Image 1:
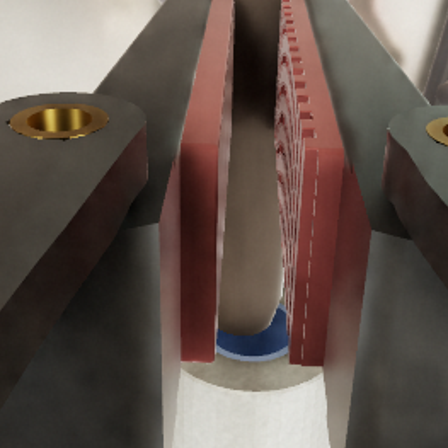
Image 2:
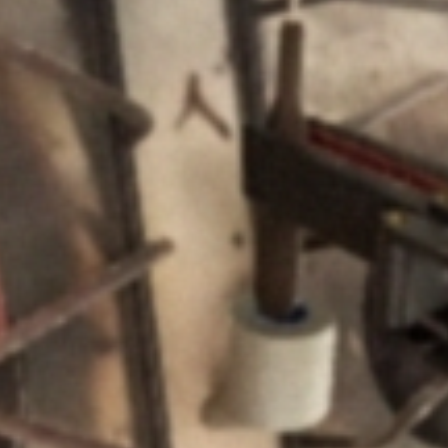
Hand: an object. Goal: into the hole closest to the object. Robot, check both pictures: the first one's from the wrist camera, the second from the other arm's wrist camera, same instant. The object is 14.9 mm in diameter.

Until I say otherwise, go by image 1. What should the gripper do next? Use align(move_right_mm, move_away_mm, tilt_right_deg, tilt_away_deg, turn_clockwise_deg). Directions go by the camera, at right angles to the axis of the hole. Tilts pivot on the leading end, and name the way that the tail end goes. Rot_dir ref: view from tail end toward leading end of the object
align(2.0, -1.7, 0, 1, 0)
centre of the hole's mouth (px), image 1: [250, 327]
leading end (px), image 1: [240, 319]
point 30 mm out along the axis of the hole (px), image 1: [259, 188]
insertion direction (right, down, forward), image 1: [-0.04, 0.88, 0.48]
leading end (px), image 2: [274, 310]
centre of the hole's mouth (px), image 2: [282, 312]
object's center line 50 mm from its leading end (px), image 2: [283, 169]
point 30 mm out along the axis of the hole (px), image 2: [287, 229]
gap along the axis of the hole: 0 mm
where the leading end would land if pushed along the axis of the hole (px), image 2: [274, 311]
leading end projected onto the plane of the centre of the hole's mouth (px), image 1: [240, 320]
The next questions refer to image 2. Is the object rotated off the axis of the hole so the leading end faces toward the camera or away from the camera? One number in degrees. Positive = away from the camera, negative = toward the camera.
0.4
